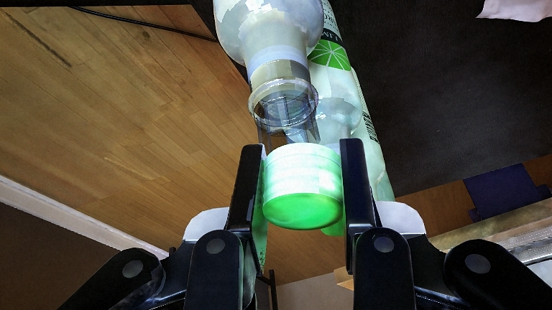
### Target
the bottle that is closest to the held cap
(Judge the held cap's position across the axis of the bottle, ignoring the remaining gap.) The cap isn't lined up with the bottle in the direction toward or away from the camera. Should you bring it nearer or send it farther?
Nearer
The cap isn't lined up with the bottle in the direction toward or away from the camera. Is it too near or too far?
Too far
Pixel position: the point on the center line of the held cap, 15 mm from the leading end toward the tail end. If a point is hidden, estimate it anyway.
(303, 206)
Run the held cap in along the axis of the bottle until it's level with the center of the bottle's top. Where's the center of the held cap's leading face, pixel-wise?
(299, 147)
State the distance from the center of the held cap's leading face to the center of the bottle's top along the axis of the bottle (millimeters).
7.4 mm
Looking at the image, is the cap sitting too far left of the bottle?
No
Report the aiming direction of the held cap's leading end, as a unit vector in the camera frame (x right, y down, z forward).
[0.03, -0.82, 0.57]
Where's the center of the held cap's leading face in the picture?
(302, 165)
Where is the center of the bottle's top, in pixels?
(290, 144)
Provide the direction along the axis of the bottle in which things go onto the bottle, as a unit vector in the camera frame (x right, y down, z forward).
[-0.11, -0.81, 0.57]
